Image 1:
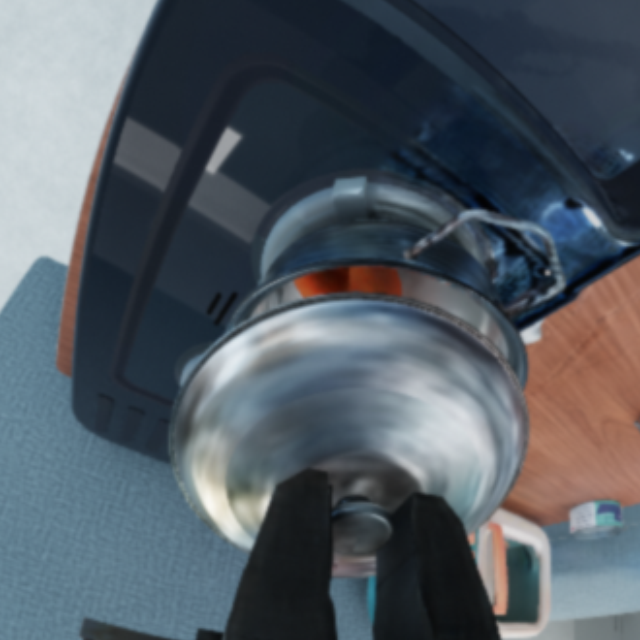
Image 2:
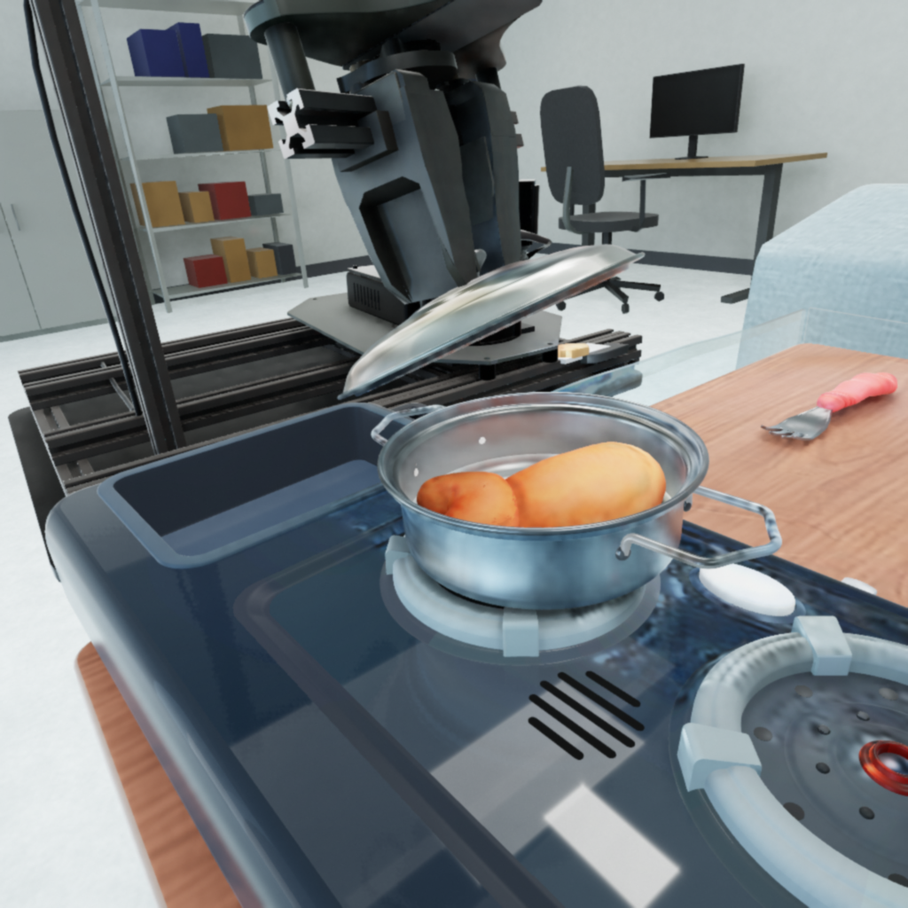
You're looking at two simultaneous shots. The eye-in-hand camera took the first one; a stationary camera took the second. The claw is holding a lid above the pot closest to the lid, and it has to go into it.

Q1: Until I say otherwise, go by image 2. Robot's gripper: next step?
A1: Swing the lid's back end 23° to the right and 14° toward the viewer, pivoting on its leading end. Move the lid 14 mm to the right. Then guide it straight in.
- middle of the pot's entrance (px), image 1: (373, 380)
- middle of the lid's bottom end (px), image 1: (352, 466)
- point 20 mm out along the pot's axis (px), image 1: (367, 434)
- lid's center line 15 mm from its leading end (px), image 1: (355, 508)
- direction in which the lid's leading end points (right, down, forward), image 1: [-0.05, -0.60, 0.80]
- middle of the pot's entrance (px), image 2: (537, 447)
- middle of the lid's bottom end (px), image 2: (489, 335)
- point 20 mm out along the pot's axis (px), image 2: (537, 387)
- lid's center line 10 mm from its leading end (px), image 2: (474, 303)
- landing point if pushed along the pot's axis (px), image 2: (493, 449)
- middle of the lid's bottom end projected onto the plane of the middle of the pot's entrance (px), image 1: (366, 354)
